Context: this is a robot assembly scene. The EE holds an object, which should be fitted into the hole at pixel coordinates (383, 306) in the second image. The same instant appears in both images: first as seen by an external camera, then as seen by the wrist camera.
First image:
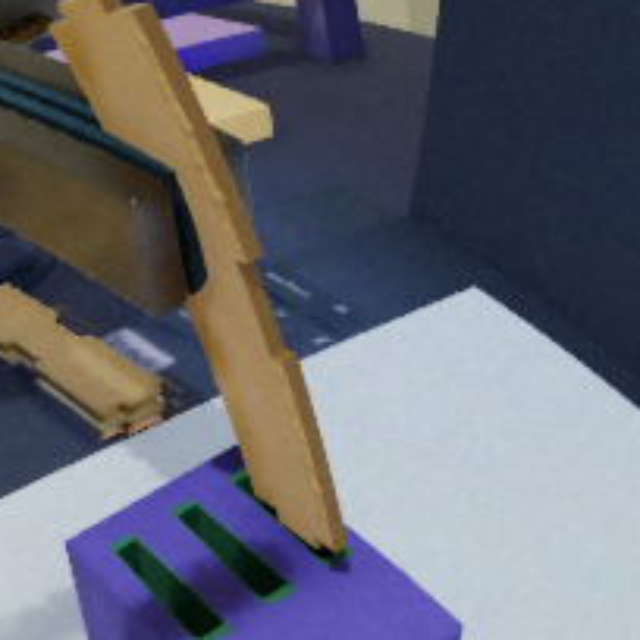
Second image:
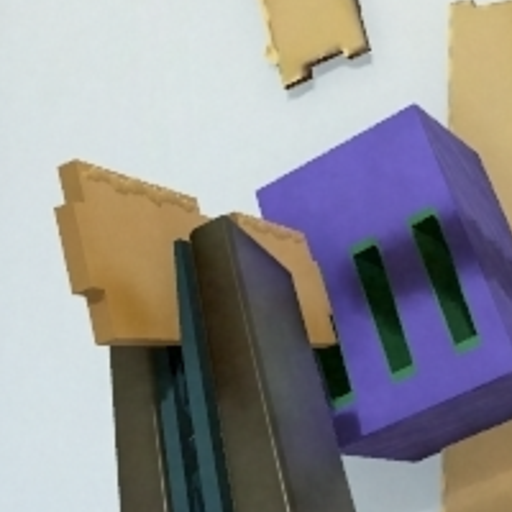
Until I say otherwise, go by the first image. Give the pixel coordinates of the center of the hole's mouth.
(228, 549)

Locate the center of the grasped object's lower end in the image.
(303, 531)

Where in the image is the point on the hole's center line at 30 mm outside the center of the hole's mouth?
(213, 393)

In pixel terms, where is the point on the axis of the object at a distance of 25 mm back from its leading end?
(262, 396)

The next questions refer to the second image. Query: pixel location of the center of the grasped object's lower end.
(318, 289)

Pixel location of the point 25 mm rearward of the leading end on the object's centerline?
(269, 281)

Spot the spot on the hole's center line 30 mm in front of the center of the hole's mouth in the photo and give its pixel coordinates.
(300, 274)

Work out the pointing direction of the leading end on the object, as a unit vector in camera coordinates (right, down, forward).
[0.35, 0.24, 0.90]

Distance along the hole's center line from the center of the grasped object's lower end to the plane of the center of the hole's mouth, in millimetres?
3.2 mm

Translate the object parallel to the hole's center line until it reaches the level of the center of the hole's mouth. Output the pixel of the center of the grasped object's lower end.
(327, 293)

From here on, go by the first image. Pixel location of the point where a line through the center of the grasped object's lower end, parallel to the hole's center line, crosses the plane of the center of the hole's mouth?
(303, 545)

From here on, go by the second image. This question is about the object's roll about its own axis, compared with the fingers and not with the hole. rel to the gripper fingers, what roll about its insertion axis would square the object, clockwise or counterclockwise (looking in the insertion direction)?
counterclockwise

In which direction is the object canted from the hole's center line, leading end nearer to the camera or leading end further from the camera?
Further

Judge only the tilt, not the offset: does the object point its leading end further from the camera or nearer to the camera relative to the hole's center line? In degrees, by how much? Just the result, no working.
13° further

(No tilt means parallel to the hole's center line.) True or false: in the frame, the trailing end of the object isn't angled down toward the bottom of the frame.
False

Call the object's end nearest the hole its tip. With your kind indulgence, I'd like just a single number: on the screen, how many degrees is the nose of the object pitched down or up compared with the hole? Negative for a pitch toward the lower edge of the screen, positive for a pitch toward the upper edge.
+3°

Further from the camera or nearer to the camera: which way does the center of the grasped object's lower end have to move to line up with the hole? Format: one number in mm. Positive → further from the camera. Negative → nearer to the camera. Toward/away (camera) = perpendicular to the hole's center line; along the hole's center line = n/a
-12.3
